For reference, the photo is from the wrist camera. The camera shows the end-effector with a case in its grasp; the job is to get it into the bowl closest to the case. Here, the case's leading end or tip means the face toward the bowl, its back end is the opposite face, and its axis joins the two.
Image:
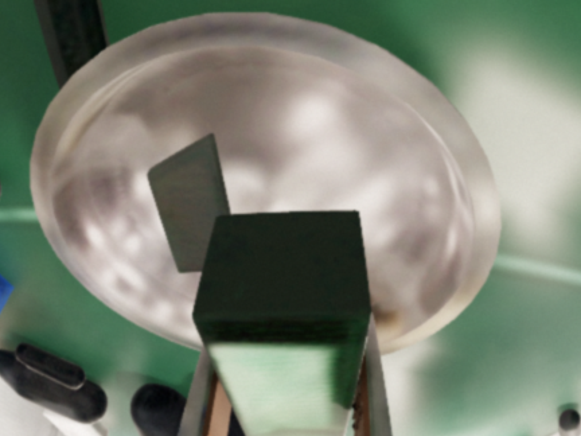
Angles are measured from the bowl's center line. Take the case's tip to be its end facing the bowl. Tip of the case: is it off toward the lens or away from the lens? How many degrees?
Away from the lens, 4°
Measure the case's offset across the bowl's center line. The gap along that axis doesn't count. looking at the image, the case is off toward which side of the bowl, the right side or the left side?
the right side
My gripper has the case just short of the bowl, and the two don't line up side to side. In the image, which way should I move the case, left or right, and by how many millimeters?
Left, 20.7 mm
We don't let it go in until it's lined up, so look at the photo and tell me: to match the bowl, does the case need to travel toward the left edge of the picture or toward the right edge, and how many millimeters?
Toward the left edge, 20.7 mm
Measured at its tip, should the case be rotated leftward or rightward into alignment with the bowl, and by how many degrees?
Rightward, 4°
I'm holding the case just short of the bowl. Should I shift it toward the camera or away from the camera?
I should shift it toward the camera.
